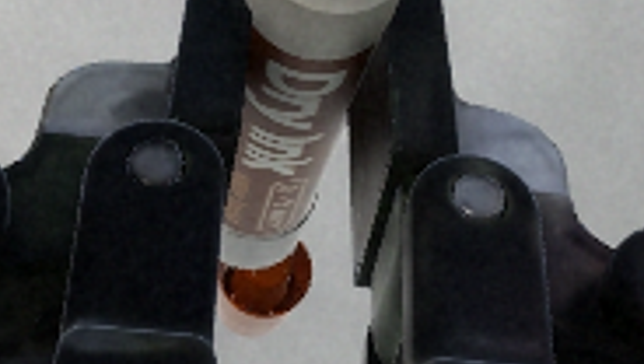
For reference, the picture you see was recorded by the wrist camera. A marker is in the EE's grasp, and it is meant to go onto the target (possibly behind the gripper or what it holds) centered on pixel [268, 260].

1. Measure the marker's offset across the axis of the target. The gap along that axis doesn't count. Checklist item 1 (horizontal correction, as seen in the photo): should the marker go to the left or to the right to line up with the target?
Right
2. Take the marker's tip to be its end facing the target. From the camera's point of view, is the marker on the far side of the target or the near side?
The near side
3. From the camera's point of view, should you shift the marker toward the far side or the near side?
The far side
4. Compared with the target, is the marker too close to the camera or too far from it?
Too close
